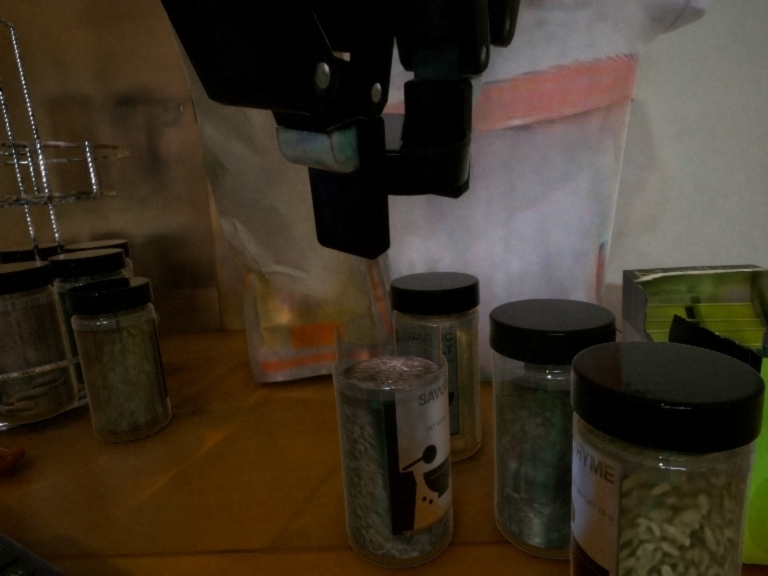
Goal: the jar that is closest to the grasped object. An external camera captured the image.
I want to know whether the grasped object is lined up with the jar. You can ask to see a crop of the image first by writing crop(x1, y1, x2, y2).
crop(150, 80, 610, 540)
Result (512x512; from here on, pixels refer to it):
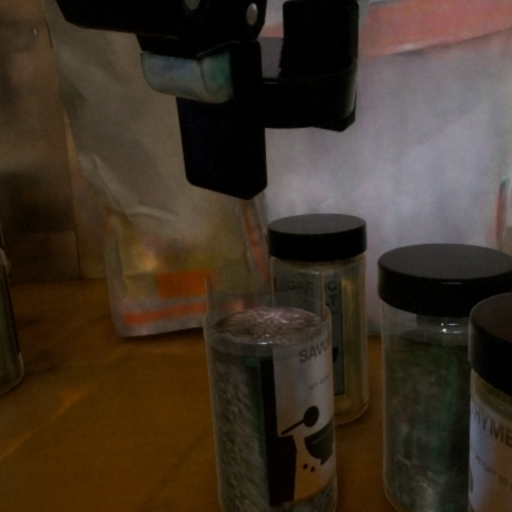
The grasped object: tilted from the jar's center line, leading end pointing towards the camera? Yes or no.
No
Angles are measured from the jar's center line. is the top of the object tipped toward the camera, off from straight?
yes
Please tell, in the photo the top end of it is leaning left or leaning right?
right
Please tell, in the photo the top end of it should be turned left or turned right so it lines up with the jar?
left
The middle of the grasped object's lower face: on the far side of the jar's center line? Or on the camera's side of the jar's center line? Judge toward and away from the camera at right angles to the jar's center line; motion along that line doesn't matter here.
Camera's side
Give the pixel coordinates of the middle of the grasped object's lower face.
[271, 99]
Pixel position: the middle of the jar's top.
[266, 312]
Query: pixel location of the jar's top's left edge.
[202, 316]
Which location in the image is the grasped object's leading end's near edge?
[271, 129]
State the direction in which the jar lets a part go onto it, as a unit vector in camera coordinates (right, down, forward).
[0.06, 0.97, 0.22]
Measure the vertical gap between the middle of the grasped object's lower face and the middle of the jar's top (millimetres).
70.9 mm
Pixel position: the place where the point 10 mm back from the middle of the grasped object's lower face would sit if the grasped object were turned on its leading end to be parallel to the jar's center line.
[269, 61]
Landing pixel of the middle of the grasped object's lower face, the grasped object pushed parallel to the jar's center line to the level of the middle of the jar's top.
[284, 338]
